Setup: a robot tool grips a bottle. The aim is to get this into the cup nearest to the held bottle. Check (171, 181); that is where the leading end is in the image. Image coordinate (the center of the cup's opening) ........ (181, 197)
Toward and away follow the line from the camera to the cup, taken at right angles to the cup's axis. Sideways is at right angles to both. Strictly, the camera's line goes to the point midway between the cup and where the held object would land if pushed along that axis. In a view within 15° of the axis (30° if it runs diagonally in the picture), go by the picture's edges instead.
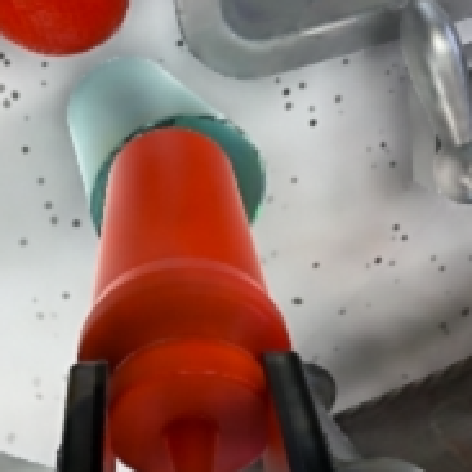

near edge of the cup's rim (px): (138, 133)
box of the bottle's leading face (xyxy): [108, 125, 233, 234]
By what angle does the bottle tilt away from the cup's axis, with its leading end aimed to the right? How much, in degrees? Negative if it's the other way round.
13
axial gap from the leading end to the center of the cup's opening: 8.7 mm
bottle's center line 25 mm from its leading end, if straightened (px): (202, 227)
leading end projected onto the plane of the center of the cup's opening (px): (161, 167)
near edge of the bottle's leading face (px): (140, 132)
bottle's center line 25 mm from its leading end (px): (174, 232)
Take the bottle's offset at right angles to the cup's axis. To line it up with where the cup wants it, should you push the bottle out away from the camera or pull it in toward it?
Push out
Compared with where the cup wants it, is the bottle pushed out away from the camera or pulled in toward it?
Pulled in
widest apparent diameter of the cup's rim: 172 px
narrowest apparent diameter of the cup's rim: 145 px
